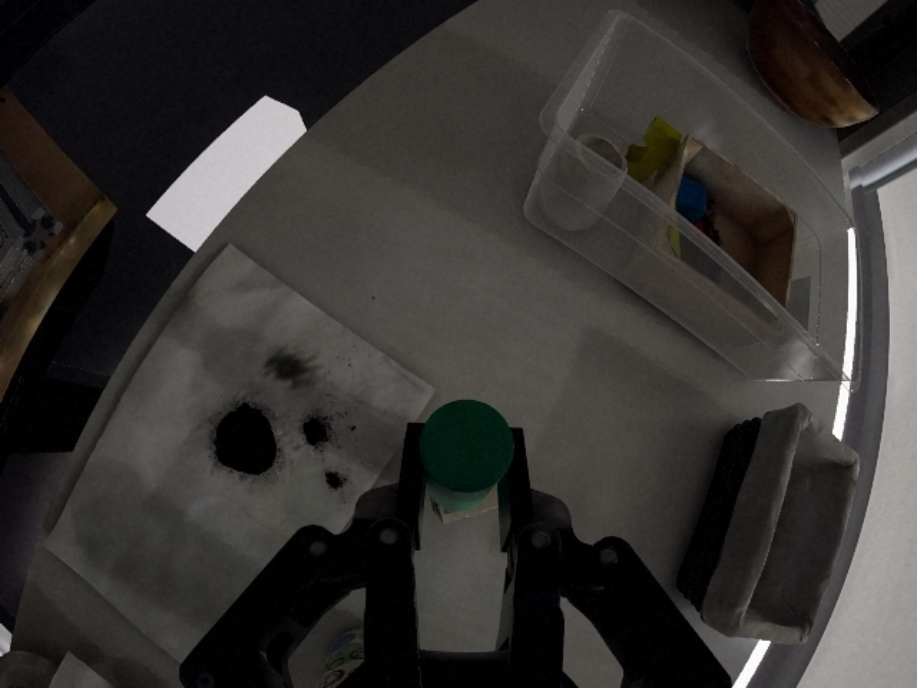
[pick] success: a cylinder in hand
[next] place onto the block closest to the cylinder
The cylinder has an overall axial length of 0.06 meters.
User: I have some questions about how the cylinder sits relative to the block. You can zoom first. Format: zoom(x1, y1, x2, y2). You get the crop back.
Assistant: zoom(340, 370, 540, 570)
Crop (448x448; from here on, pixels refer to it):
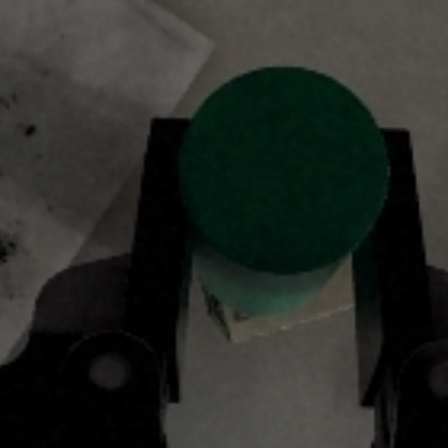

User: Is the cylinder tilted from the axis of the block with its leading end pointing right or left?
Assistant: right

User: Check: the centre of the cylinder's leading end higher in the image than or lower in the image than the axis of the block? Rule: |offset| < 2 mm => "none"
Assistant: higher

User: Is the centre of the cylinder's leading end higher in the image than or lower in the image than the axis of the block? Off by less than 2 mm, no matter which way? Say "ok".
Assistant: higher

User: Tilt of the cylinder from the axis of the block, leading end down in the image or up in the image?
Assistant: down

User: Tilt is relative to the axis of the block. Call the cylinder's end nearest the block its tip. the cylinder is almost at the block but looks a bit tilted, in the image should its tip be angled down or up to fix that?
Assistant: its tip should be angled up.
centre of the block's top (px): (284, 256)
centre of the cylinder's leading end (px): (264, 243)
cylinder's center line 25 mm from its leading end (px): (271, 220)
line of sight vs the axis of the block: 15°
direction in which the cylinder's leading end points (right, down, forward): [-0.05, 0.46, 0.89]
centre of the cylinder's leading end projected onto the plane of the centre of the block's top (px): (258, 240)
